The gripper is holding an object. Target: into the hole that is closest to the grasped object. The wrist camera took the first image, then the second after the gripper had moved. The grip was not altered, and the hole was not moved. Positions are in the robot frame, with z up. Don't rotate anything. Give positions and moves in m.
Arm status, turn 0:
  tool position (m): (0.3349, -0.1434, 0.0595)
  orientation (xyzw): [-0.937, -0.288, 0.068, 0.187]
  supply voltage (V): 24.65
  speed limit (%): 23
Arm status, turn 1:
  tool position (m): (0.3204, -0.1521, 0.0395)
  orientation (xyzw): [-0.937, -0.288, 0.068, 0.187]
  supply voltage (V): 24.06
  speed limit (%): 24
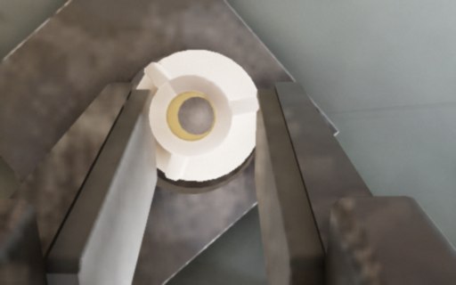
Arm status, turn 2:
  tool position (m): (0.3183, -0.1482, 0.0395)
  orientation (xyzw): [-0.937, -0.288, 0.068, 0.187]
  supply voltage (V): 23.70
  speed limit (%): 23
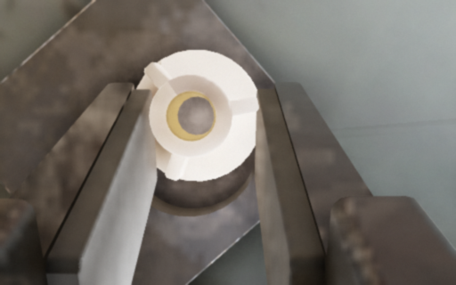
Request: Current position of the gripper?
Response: (0.3183, -0.1482, 0.0395)

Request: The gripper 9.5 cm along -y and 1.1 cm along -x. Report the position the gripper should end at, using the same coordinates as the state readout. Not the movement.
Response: (0.3073, -0.2432, 0.0395)

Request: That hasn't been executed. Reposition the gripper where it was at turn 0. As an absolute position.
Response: (0.3349, -0.1434, 0.0595)
